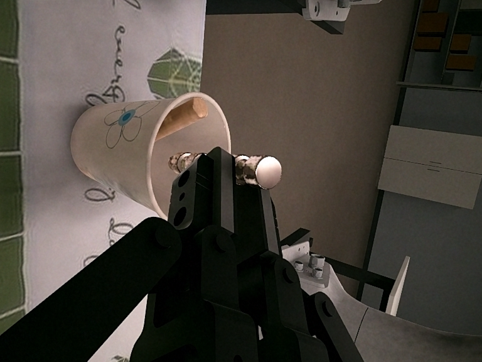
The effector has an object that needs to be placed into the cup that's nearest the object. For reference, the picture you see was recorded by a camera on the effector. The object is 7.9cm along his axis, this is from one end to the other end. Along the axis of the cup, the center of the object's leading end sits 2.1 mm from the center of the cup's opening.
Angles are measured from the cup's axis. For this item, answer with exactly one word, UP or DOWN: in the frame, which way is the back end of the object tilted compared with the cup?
UP

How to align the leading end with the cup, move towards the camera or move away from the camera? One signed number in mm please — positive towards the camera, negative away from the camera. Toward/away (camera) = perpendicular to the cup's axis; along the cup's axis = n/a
-19.2

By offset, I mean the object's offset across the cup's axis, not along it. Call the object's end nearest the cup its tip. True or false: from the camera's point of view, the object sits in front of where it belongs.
True

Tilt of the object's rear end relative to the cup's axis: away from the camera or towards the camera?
towards

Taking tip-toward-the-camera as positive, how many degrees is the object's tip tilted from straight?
-27 degrees

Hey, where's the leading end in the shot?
[174, 162]

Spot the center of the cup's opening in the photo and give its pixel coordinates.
[194, 163]

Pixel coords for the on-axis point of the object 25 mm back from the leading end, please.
[196, 165]

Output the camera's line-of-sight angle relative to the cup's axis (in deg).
53

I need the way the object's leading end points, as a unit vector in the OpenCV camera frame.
[-0.55, -0.08, 0.83]

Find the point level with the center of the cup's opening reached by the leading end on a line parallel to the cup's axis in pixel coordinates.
[171, 162]
